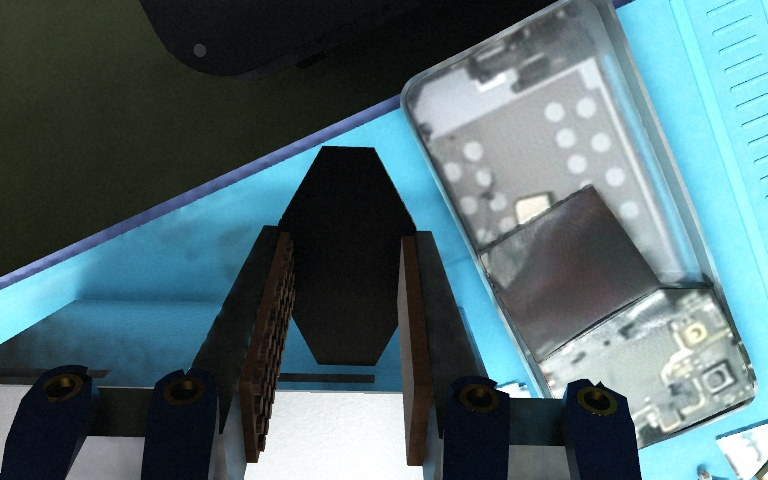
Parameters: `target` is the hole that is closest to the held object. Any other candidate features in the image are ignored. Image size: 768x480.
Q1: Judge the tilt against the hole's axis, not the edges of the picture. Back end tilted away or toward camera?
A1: toward
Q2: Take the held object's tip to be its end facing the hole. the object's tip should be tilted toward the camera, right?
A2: yes
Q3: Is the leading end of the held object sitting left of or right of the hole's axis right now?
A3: Right
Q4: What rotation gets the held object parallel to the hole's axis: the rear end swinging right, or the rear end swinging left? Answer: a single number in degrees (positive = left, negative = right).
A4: -0.2
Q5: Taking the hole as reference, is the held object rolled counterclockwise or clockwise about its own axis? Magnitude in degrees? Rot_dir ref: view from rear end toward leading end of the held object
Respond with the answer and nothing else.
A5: 1.1° counterclockwise
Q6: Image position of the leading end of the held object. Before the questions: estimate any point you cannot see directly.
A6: [346, 363]
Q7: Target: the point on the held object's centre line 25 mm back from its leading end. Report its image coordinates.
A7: [347, 289]
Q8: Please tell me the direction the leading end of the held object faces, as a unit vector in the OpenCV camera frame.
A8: [-0.04, 0.88, 0.48]
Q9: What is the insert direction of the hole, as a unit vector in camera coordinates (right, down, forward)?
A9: [-0.01, 0.98, 0.21]
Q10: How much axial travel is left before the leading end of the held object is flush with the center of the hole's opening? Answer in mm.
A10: 4.2 mm
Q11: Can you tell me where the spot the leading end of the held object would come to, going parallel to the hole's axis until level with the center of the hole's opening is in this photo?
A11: [346, 377]
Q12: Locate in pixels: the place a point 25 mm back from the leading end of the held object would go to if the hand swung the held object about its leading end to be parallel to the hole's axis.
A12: [346, 278]
